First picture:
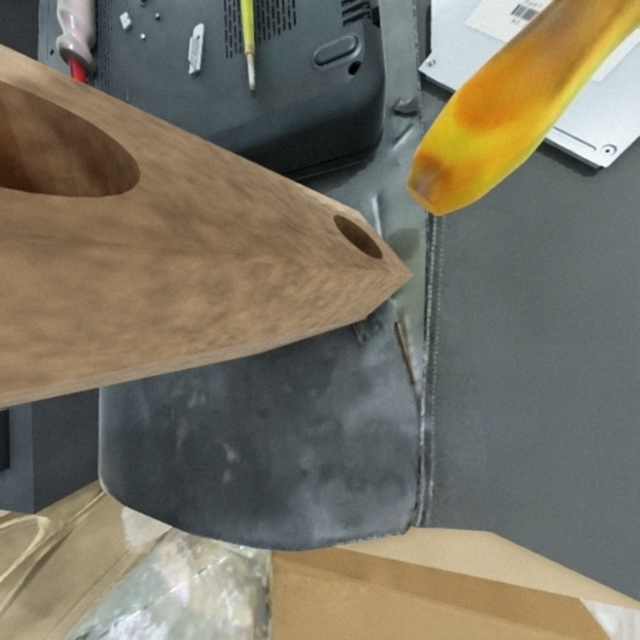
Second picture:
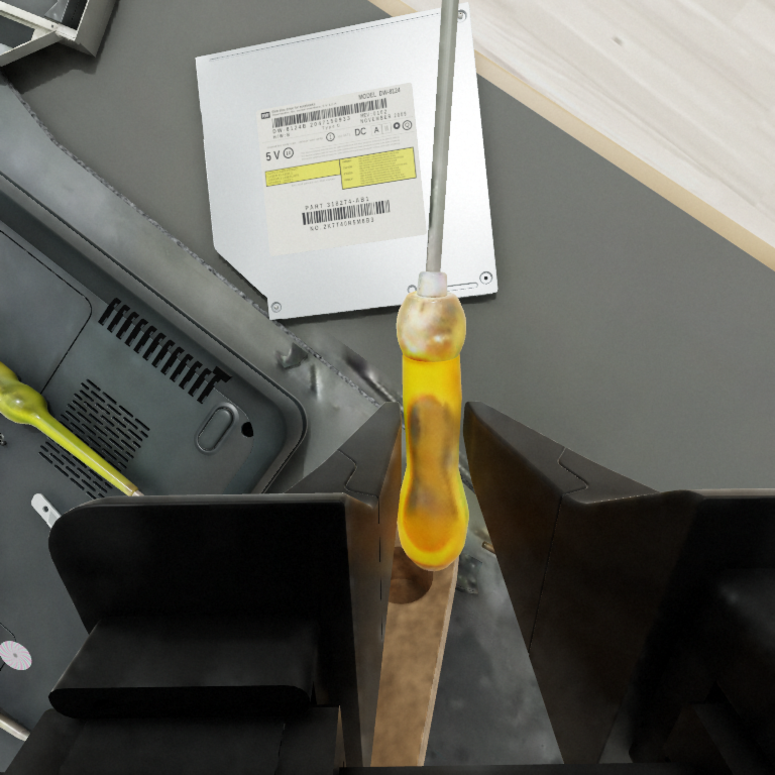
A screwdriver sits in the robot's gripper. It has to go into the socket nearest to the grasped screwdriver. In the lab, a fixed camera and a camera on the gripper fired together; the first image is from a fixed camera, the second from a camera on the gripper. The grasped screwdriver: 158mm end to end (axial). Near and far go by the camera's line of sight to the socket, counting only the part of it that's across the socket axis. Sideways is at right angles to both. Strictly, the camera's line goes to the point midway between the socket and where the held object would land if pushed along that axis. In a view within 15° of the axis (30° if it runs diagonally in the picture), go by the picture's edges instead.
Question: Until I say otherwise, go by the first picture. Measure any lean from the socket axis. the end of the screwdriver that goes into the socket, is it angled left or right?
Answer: left
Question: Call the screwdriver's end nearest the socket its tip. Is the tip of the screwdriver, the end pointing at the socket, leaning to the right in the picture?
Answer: No
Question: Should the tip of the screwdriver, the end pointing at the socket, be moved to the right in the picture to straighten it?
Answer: Yes
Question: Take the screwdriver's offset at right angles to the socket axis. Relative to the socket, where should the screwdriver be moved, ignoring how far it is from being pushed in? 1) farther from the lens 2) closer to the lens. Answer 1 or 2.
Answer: 1
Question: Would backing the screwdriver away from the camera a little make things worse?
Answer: No
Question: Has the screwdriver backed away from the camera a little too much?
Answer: No
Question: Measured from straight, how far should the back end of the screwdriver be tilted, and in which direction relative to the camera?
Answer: 8°, toward the camera
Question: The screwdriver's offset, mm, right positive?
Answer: 8 mm
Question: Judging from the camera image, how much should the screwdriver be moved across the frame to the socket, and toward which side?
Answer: 8 mm toward the left
